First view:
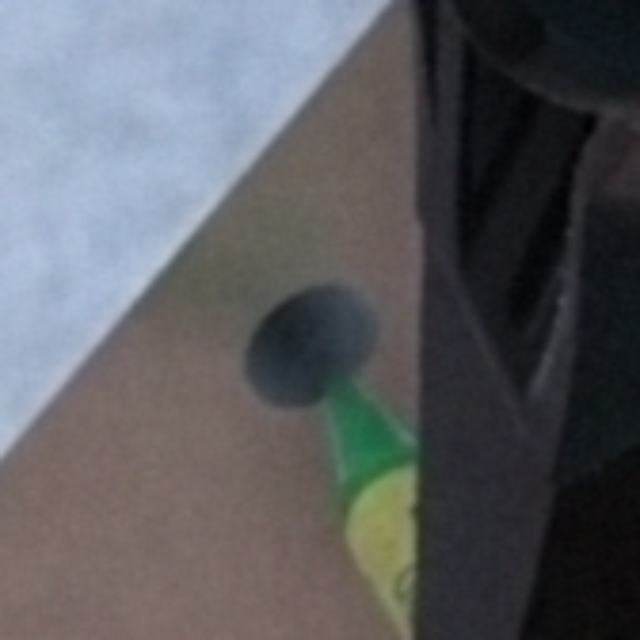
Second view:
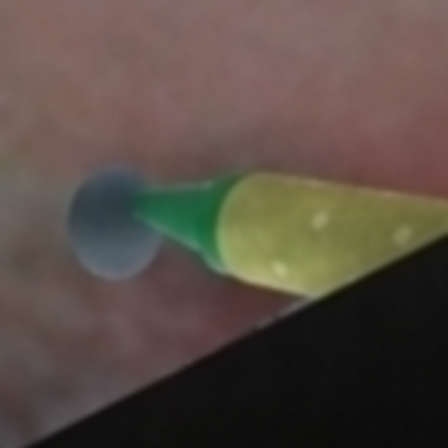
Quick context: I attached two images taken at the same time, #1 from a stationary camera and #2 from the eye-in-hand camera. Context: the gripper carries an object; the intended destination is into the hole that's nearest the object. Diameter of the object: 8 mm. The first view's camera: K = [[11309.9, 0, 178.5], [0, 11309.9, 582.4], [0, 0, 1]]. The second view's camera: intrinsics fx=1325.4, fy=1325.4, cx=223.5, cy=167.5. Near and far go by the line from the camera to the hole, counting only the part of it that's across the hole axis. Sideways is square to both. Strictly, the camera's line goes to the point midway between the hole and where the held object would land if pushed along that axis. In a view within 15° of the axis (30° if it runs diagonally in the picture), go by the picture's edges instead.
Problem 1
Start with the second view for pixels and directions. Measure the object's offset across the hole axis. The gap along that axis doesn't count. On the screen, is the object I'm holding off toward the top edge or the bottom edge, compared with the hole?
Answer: top
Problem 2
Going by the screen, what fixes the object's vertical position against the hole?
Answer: Bring it lower
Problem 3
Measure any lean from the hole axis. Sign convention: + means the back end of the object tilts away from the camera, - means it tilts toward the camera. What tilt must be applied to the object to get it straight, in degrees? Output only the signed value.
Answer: -7.3
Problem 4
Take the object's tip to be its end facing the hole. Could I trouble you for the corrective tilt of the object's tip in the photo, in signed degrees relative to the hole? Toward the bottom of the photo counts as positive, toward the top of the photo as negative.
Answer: +5.1°
